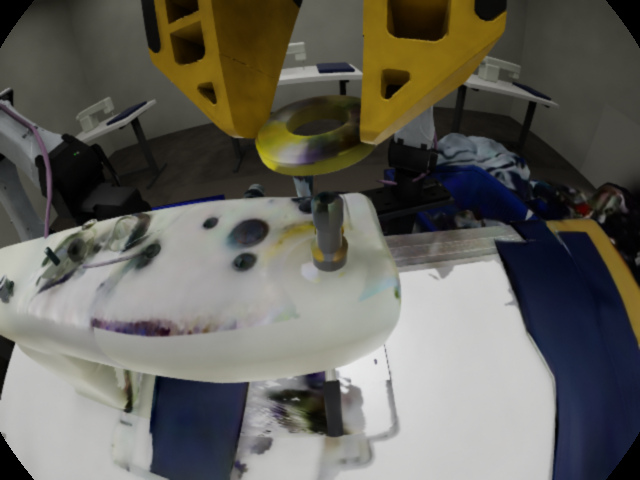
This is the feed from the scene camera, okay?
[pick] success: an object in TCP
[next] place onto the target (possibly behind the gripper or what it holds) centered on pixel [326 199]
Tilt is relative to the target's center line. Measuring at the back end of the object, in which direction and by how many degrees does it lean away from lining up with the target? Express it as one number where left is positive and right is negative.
+4°
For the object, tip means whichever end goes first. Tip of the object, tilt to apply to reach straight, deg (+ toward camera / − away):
10°
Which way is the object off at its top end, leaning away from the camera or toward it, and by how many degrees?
Toward the camera, 10°
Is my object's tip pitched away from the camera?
Yes.
